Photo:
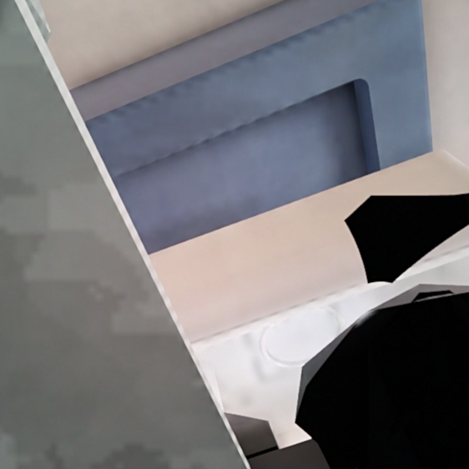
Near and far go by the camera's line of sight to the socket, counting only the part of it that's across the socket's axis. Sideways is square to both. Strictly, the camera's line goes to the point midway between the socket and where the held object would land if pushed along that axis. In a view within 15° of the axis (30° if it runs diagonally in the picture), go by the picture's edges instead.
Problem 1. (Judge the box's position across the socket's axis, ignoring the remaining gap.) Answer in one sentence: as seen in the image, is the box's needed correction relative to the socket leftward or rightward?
Its needed correction is leftward.
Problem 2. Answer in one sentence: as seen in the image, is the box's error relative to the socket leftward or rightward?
Its error is rightward.
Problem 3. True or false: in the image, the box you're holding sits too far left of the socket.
False
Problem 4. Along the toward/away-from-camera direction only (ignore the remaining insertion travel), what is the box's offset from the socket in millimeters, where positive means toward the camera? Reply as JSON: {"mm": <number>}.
{"mm": -6.3}
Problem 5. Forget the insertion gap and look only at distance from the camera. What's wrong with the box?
Too far from the camera.
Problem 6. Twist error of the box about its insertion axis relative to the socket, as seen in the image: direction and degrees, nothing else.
clockwise 2°
